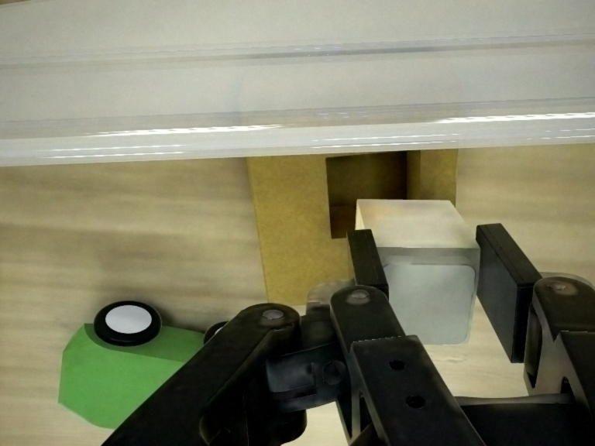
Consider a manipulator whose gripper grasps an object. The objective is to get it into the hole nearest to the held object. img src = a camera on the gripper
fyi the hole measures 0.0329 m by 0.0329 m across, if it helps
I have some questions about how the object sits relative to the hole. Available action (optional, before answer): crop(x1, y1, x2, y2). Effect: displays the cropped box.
crop(250, 70, 520, 340)
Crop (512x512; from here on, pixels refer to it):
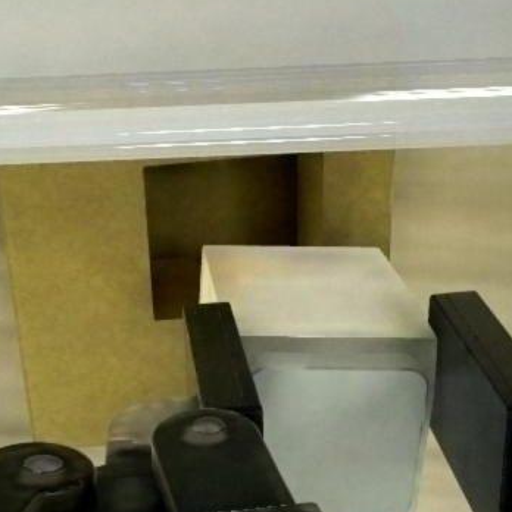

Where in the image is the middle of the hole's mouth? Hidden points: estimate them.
[235, 239]

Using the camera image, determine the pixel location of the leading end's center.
[283, 325]

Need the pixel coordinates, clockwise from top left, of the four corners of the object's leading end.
[202, 244], [379, 246], [360, 402], [193, 400]

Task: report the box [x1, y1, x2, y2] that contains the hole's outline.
[142, 150, 323, 320]

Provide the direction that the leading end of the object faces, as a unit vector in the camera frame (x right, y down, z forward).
[0.01, -0.39, 0.92]

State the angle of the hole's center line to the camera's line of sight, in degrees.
27.3°

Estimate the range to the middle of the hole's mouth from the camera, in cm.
20.4 cm

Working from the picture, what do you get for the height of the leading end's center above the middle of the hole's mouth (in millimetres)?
11.6 mm

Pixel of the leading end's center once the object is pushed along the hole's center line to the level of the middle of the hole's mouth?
[273, 295]

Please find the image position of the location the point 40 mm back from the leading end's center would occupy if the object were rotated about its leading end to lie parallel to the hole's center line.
[328, 459]

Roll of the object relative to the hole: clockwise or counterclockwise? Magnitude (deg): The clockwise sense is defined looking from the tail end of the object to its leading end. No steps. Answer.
clockwise, 5.9°

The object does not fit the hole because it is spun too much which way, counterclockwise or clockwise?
clockwise

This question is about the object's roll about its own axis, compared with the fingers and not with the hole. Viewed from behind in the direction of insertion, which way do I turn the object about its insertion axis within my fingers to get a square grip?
Anticlockwise

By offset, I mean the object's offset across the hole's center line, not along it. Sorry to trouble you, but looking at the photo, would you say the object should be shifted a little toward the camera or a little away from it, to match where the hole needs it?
toward

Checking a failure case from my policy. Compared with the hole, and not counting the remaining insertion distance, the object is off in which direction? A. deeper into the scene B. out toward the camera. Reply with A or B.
A

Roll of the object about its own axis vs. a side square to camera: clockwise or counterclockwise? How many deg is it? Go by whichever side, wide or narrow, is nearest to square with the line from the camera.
clockwise, 23.4°

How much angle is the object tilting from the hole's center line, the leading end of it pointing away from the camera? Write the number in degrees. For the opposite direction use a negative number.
5.9

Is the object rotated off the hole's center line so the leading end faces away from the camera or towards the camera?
away

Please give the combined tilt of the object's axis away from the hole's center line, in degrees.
6.0°
